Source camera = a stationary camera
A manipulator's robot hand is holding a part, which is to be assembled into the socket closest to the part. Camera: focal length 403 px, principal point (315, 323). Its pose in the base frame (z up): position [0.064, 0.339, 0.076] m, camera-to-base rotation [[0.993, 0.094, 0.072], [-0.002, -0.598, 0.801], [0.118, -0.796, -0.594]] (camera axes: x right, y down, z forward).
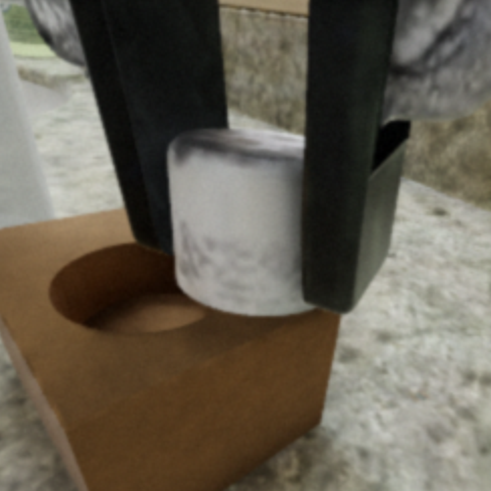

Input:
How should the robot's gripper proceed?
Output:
Swing the part's top 5 degrees nearer to the camera, pivoting on its bottom. Move the part 19.4 mm to the left and 5.2 mm further from the camera. Then slide it straight in.
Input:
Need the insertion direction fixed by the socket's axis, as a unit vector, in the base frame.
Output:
[0.00, 0.00, -1.00]
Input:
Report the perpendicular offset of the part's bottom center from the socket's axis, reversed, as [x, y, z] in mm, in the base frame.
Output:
[-20.1, 0.4, 0.0]
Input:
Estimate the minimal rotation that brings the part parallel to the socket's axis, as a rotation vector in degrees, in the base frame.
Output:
[5, 0, 0]
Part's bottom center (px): (259, 274)
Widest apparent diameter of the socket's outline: 187 px
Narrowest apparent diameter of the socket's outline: 91 px
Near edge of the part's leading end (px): (272, 315)
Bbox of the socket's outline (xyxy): [49, 241, 236, 332]
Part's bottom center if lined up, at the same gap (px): (146, 261)
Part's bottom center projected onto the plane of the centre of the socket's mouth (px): (259, 291)
